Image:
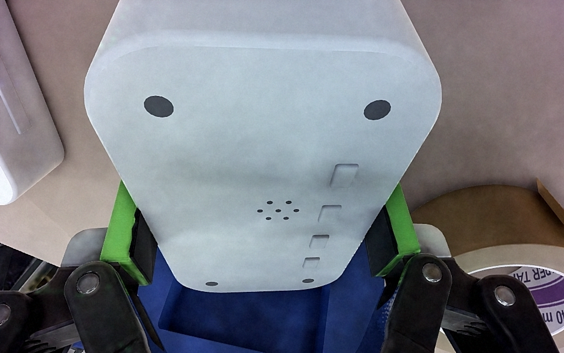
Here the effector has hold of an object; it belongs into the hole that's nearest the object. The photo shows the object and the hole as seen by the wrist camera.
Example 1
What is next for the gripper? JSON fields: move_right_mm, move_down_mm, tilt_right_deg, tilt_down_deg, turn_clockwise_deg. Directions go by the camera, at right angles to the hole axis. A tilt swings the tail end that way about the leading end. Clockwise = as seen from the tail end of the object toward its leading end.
{"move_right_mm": -3.4, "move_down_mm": 20.9, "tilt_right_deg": 1, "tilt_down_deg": 7, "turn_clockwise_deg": 14}
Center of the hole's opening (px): x=251, y=292
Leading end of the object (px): x=259, y=249
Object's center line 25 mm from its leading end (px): x=260, y=227
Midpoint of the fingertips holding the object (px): x=262, y=152
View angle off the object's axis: 23.6°
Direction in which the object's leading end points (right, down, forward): [-0.07, 0.59, 0.81]
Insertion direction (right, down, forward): [-0.09, 0.49, 0.87]

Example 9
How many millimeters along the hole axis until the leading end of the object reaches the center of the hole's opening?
Hard to tell from nearly end-on: probably 2 to 21 mm. A side view would help.
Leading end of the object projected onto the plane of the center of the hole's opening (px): x=258, y=252
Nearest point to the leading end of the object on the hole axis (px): x=251, y=290
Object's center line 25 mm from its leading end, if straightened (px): x=261, y=233
